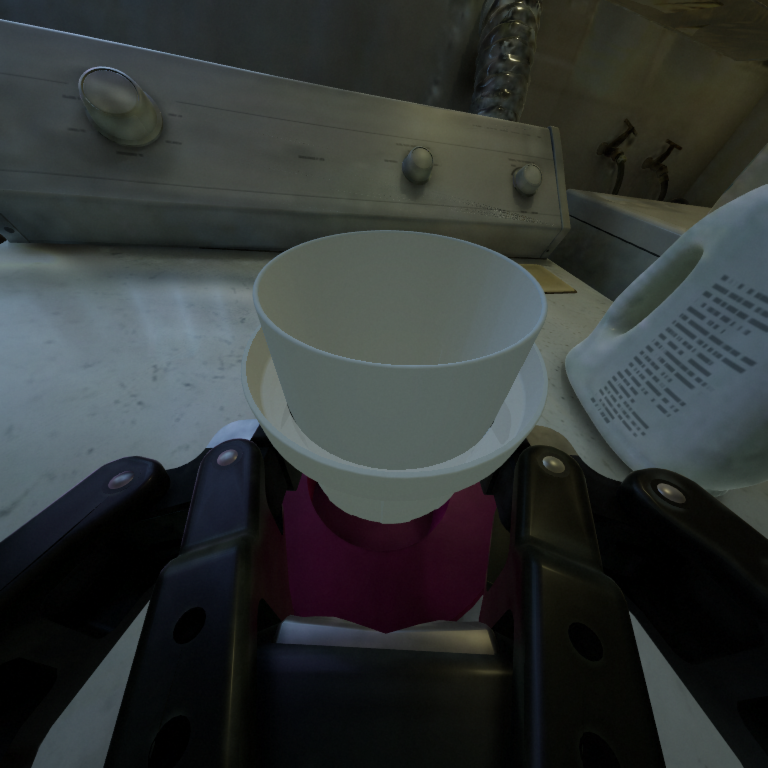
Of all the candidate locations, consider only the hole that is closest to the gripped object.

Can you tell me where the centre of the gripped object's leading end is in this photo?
(387, 442)

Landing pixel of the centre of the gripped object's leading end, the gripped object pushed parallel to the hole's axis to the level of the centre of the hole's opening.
(378, 477)

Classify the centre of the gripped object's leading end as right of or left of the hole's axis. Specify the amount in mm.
0 mm

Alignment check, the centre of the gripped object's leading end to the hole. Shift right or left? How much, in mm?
0 mm

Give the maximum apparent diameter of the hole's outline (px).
146

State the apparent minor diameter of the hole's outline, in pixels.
136

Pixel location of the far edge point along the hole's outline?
(394, 414)

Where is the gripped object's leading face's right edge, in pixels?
(465, 458)

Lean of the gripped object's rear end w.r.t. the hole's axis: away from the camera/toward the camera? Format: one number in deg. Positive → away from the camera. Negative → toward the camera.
-1

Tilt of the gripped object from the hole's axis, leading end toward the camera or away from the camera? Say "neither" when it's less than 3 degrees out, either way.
neither

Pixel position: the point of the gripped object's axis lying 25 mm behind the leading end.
(390, 399)

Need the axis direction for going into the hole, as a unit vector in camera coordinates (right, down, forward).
[-0.12, 0.69, 0.71]

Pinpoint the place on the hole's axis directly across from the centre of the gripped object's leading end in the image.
(390, 433)

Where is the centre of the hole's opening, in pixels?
(381, 469)

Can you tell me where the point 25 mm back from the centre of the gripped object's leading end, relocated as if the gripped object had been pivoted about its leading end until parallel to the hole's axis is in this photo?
(398, 399)

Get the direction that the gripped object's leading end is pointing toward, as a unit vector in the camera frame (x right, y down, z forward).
[-0.03, 0.70, 0.72]

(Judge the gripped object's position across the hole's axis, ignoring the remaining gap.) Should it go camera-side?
No.

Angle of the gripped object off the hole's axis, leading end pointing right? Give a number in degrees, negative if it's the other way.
5

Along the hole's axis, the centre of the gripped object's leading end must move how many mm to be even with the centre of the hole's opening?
30 mm
